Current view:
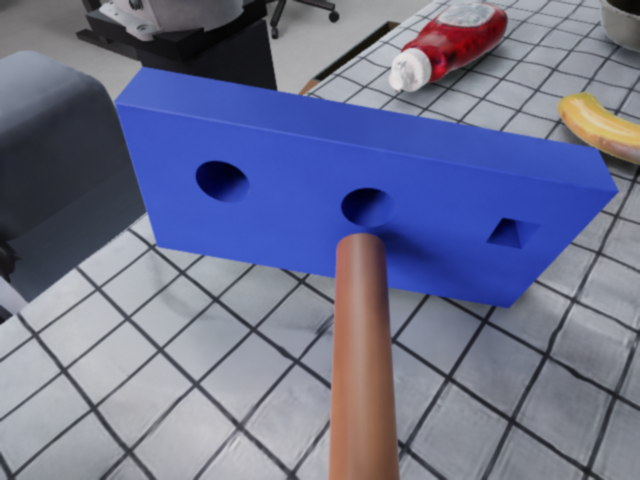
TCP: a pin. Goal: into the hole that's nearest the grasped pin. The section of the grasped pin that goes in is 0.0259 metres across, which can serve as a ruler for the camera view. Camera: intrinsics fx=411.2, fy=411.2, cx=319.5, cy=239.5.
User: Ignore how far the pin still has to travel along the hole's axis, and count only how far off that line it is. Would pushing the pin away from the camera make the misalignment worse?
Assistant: Yes
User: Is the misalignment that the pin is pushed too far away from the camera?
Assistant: Yes
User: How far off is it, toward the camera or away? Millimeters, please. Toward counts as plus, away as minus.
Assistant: -18.0 mm
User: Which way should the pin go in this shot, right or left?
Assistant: It should go right.
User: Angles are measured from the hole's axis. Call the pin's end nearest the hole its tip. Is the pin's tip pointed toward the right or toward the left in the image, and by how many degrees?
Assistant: Toward the left, 4°
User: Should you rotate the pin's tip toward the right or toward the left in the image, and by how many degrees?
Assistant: Toward the right, 4°
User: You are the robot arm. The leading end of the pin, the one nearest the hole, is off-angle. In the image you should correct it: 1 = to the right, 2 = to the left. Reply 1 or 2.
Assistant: 1
